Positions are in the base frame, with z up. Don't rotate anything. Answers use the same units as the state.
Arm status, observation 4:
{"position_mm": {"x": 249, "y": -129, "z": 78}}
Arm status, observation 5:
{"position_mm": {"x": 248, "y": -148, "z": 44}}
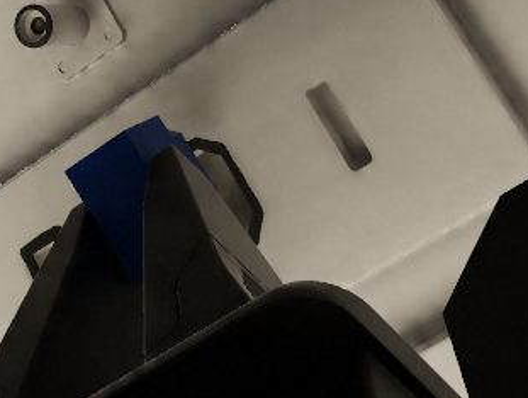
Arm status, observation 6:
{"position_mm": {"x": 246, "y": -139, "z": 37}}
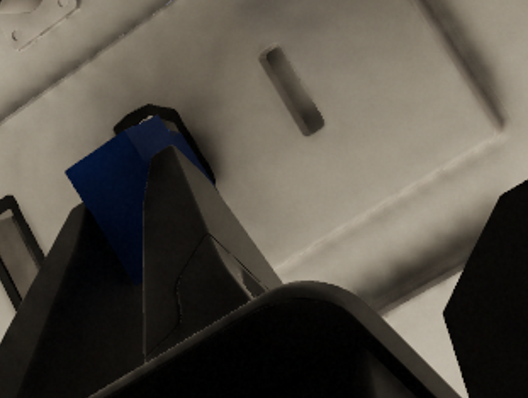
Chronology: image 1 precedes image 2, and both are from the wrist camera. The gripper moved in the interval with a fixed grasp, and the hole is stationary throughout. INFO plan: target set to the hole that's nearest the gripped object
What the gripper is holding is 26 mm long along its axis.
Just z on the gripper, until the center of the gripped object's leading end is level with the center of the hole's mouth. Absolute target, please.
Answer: {"x": 246, "y": -139, "z": 32}

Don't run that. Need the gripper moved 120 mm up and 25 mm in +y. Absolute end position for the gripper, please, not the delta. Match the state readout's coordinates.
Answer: {"x": 246, "y": -114, "z": 157}

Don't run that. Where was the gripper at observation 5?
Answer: {"x": 248, "y": -148, "z": 44}
